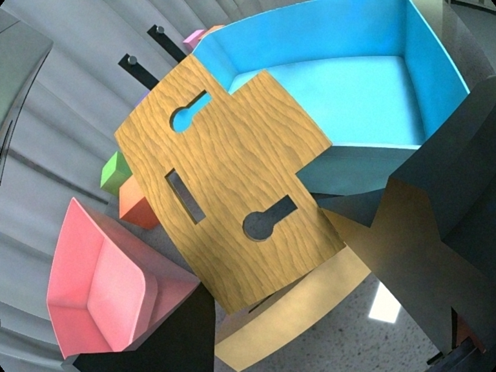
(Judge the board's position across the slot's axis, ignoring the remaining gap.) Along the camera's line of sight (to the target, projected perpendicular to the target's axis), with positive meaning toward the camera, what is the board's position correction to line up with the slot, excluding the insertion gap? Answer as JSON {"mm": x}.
{"mm": -31.8}

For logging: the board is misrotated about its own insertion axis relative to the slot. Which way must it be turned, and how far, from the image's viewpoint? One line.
counterclockwise 7 degrees

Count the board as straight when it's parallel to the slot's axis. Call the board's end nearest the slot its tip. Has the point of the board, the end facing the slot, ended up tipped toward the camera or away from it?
Away from it

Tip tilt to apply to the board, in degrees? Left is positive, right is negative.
-8°

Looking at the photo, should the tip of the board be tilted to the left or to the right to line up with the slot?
To the right.

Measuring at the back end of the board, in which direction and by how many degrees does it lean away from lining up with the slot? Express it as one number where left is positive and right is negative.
-8°
